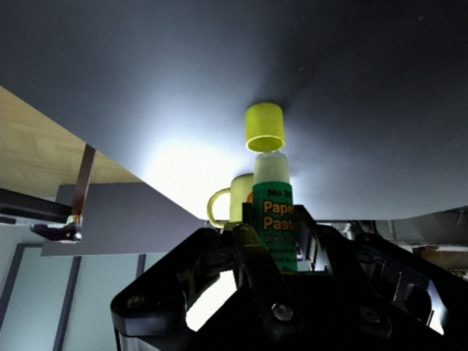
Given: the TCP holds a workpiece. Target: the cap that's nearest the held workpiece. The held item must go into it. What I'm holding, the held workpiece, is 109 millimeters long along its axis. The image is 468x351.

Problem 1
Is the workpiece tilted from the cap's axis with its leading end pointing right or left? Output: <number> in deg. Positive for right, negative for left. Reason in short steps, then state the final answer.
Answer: Leading end at [270, 158]
50 mm back along its center line: [273, 221]
If it were straight, that would be at [273, 221]
The difference has a component of 0.8 px left
At about 1.41 px/mm, that's 0.8 / 1.41 = 0.6 mm
Its back end leans asin(0.6 / 50) = 1° that way, so its leading end points right
Final answer: 1
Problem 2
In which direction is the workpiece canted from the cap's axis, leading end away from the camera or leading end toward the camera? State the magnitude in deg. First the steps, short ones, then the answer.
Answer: If it were straight, the workpiece would be seen about 67° from end-on
It's seen about 65° from end-on
Its back end leans 67 - 65 = 2° toward the camera, so its leading end points away from the camera
Final answer: away, 2 degrees
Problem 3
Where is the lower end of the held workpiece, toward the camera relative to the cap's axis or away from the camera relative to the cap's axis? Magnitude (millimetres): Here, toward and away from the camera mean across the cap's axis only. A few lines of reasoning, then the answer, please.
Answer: Leading end at [270, 158], cap at [265, 145]
Gap along the axis ≈ 8.9 mm
Pushed straight in, it lands at [270, 148]
Its miss has a component of 3.5 px away from the camera
Scale that way ≈ 0.55 px/mm
Offset = 3.5 / 0.55 = 6.4 mm
Final answer: away, 6.4 mm
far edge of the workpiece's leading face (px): [270, 164]
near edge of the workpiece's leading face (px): [270, 151]
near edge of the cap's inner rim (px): [264, 136]
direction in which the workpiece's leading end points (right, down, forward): [0.03, -0.93, 0.36]
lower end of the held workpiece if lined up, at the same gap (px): [265, 155]
